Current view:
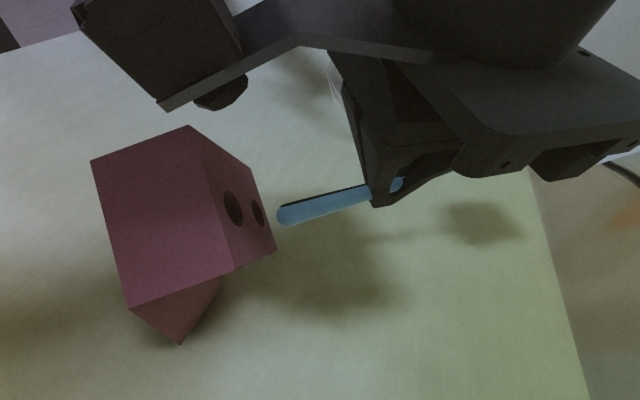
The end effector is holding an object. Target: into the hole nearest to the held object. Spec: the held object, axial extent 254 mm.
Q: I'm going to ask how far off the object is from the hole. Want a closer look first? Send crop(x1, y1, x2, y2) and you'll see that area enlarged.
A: crop(220, 170, 380, 330)
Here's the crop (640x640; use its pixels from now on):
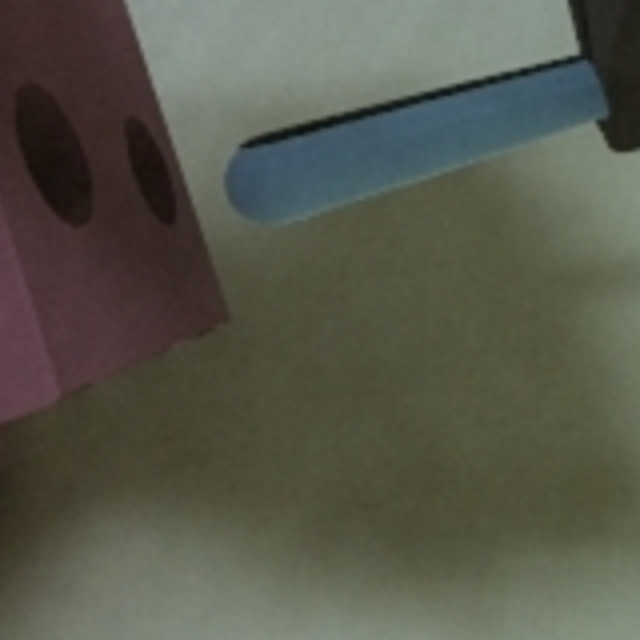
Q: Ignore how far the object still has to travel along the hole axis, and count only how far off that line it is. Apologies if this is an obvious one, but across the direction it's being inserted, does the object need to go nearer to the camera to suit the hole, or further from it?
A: nearer
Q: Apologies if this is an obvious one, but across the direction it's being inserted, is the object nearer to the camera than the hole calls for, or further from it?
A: further
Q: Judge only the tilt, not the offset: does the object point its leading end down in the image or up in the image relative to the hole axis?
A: up
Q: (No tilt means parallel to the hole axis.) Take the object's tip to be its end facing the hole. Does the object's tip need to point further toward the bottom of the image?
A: Yes
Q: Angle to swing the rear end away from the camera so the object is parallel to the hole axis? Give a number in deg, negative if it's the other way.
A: -6
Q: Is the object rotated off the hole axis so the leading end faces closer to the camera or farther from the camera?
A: closer
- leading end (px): (226, 193)
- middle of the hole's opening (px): (151, 170)
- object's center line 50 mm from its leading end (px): (559, 102)
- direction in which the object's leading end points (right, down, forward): [-0.96, 0.26, -0.10]
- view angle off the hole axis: 76°
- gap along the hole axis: 0.0076 m
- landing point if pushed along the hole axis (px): (176, 211)
